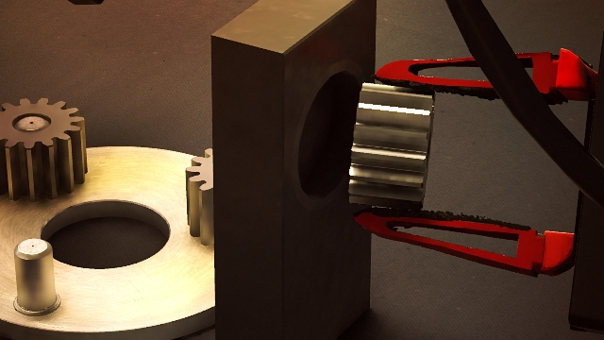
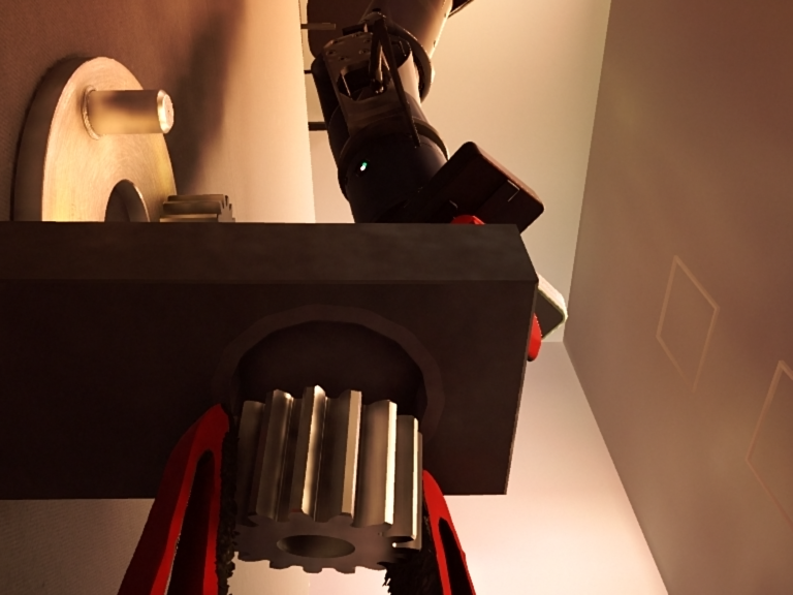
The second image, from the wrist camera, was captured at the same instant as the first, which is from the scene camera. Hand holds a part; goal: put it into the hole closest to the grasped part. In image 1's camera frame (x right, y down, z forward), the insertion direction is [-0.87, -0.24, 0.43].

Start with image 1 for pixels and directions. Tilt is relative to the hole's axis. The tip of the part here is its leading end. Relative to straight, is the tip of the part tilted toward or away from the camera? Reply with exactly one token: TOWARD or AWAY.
TOWARD

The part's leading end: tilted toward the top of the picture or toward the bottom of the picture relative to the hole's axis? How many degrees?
Down, 9 degrees

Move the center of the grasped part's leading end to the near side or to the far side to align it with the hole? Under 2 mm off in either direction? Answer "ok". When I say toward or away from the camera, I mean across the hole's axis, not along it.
ok

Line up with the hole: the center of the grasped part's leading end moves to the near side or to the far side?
Far side
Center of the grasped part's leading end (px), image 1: (356, 142)
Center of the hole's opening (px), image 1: (330, 135)
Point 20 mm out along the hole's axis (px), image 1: (381, 149)
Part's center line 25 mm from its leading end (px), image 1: (427, 150)
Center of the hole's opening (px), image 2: (328, 402)
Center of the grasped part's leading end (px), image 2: (327, 430)
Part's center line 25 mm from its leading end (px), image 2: (316, 545)
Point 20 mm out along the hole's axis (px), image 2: (324, 464)
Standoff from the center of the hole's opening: 11 mm
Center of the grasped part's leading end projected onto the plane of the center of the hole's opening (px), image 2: (329, 400)
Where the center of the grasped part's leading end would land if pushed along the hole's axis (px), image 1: (330, 135)

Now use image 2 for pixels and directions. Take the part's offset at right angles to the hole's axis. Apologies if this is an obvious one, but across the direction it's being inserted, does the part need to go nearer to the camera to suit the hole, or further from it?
further

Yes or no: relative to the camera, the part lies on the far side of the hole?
No

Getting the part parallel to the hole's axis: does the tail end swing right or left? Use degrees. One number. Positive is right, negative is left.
+1
